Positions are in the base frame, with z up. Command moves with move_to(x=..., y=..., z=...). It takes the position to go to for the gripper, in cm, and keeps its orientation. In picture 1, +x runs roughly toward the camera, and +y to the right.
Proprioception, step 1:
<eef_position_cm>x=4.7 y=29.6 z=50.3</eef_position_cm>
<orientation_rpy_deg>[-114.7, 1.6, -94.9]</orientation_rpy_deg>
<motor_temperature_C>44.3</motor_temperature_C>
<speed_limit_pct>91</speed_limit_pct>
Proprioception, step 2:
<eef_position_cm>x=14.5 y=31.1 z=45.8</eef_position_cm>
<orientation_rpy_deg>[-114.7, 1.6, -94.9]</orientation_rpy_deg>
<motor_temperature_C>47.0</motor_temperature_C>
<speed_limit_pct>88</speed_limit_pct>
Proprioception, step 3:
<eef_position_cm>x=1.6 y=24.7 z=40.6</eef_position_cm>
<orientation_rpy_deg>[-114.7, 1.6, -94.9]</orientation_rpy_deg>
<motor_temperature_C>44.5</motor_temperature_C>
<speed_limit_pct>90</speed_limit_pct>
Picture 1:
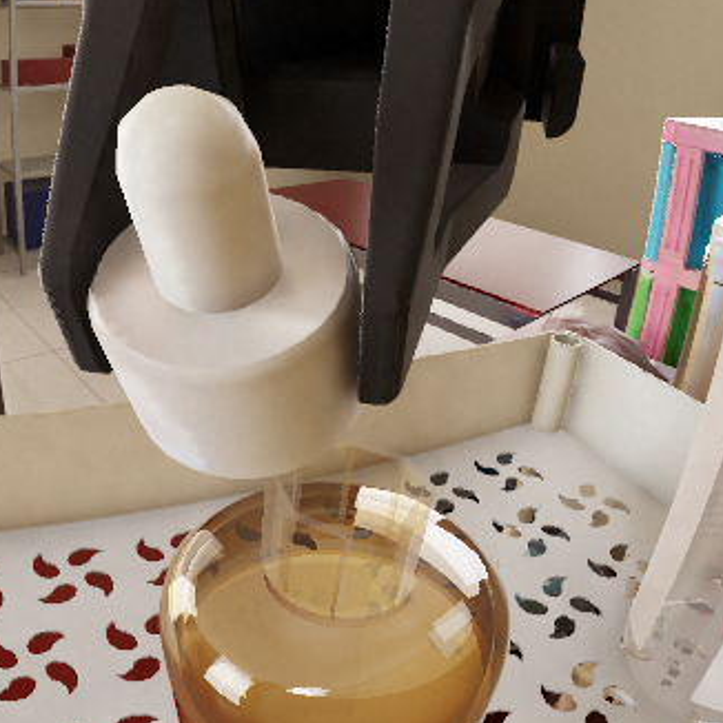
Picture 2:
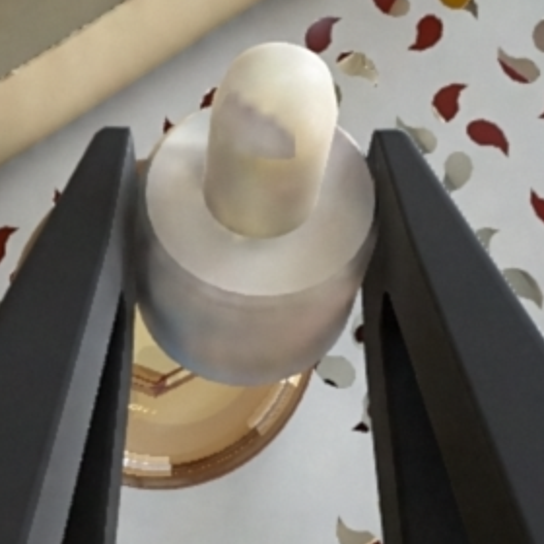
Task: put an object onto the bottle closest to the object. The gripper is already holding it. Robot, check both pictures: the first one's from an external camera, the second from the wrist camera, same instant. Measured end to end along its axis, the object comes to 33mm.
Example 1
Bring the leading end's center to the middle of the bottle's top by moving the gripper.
move_to(x=1.3, y=25.9, z=39.1)

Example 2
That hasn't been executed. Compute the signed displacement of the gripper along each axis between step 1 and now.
x=-3.1 y=-4.9 z=-9.7

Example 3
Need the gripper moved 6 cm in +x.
move_to(x=7.6, y=24.7, z=40.6)

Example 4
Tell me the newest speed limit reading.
90%
